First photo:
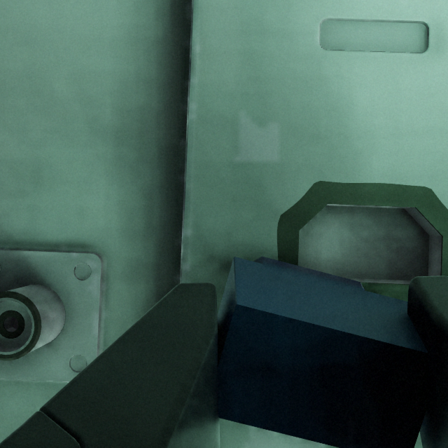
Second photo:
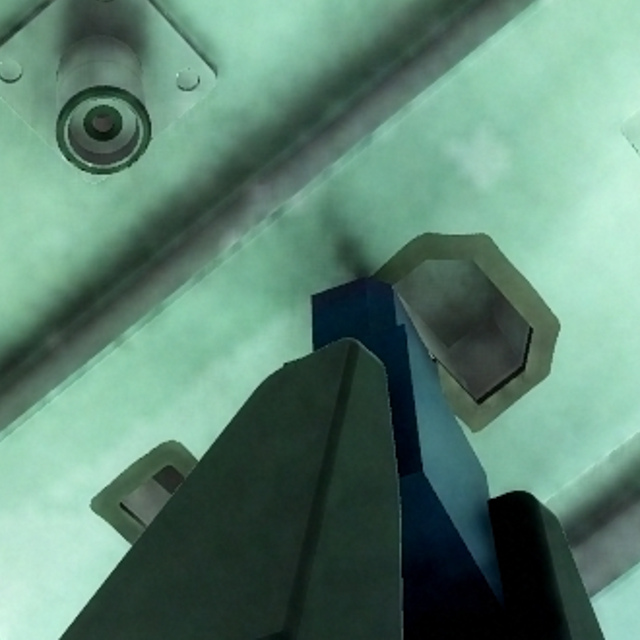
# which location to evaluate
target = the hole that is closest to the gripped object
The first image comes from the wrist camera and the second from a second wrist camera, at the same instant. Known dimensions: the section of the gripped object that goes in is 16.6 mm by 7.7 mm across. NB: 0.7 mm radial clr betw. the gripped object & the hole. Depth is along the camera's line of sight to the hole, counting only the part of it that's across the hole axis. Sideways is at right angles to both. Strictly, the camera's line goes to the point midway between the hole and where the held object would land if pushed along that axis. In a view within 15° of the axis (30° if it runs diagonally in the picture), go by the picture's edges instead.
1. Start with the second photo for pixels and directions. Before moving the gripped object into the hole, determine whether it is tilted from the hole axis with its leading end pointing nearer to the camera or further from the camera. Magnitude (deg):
7° nearer

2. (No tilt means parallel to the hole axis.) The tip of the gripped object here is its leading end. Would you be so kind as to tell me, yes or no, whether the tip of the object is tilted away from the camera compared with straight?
No

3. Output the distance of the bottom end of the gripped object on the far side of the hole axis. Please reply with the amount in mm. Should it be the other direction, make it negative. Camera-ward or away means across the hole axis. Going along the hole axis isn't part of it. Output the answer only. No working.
-7.0

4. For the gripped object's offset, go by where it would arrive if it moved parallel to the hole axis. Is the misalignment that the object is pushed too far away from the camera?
No

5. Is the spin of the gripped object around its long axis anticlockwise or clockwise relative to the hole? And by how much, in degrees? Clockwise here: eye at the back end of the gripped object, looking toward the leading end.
11° clockwise

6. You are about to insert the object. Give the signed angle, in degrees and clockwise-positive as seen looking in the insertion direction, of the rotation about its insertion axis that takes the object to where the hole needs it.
-11°

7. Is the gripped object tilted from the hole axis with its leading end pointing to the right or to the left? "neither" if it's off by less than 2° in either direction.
right

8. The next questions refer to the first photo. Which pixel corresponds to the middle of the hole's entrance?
(372, 243)

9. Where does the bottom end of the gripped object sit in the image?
(302, 298)

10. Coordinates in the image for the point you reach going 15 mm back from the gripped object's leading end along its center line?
(313, 342)

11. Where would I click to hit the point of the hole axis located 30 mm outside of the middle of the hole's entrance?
(400, 249)

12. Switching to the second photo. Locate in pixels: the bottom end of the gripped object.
(379, 340)

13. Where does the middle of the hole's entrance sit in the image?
(468, 325)

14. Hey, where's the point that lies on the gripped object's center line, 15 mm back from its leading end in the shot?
(391, 459)

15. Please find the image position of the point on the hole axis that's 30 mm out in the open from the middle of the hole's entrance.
(576, 512)

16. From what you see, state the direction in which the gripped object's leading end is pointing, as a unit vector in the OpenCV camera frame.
[0.01, -0.52, 0.85]

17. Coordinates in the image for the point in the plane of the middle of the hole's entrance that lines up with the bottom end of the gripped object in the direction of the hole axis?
(367, 312)

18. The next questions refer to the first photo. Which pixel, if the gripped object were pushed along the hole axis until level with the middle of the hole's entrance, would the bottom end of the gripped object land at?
(301, 295)

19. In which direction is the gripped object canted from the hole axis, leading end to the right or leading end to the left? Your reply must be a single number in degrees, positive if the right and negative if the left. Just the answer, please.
-3

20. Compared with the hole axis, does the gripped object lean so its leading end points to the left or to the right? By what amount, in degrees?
3° left
